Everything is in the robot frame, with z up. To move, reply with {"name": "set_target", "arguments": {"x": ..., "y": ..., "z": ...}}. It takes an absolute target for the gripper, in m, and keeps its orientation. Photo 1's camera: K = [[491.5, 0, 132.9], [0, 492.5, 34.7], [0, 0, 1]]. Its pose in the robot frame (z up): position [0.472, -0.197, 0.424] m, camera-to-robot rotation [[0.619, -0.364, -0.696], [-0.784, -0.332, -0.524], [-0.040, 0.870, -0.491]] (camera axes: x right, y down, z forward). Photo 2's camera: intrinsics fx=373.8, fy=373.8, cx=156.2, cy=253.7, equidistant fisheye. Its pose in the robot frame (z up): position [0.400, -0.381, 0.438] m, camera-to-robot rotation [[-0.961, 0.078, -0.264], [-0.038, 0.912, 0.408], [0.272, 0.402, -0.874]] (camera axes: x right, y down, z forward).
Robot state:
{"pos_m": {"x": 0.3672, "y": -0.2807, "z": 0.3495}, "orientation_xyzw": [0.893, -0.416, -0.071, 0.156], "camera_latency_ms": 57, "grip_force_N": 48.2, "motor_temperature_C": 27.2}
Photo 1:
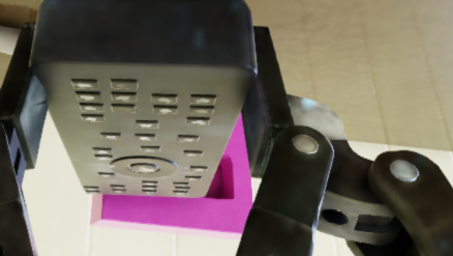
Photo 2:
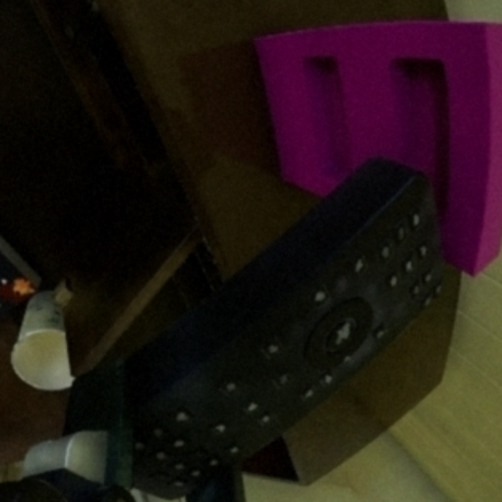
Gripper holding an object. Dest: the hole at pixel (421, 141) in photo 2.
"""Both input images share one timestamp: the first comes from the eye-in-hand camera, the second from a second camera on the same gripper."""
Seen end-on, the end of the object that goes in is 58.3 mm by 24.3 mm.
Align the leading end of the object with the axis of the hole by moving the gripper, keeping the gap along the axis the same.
{"name": "set_target", "arguments": {"x": 0.3755, "y": -0.3044, "z": 0.3428}}
